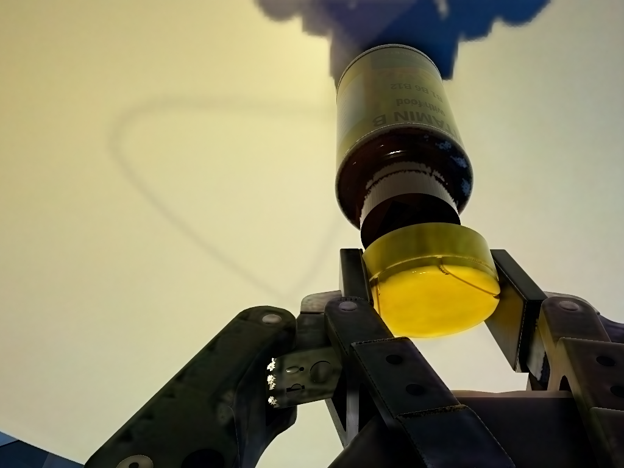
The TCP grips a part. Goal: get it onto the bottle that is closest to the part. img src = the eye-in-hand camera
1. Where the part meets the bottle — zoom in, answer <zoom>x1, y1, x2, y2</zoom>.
<zoom>290, 150, 500, 360</zoom>
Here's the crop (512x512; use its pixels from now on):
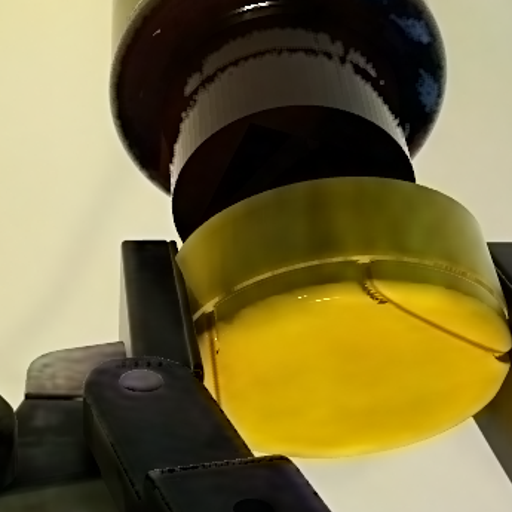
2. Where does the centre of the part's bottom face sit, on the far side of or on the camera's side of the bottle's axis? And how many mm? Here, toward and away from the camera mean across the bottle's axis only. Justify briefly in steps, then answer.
Leading end at [325, 271], bottle at [292, 203]
Gap along the axis ≈ 11.8 mm
Pushed straight on, it lands at [314, 212]
Its miss has a component of 12.0 px away from the camera
Scale that way ≈ 5.68 px/mm
Offset = 12.0 / 5.68 = 2.1 mm
Final answer: 2.1 mm to the far side
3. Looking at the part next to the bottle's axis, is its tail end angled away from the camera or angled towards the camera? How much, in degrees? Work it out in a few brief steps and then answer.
If it were straight, the part would be seen about 44° from end-on
It's seen about 57° from end-on
Its tail end leans 57 - 44 = 13° away from the camera, so its leading end points towards the camera
Final answer: 13 deg away
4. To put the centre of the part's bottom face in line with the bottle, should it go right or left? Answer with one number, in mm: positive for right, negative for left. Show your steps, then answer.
Leading end at [325, 271], bottle at [292, 203]
Gap along the axis ≈ 11.8 mm
Pushed straight on, it lands at [314, 212]
Its miss has a component of 20.5 px right
Scale that way ≈ 7.62 px/mm
Offset = 20.5 / 7.62 = 2.7 mm
Final answer: -2.7
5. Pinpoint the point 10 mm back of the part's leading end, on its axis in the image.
[336, 340]
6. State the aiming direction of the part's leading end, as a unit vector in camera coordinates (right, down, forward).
[-0.01, -0.80, 0.60]
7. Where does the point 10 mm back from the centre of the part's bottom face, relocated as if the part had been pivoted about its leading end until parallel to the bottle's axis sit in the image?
[335, 328]
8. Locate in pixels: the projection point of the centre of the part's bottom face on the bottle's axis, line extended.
[301, 263]
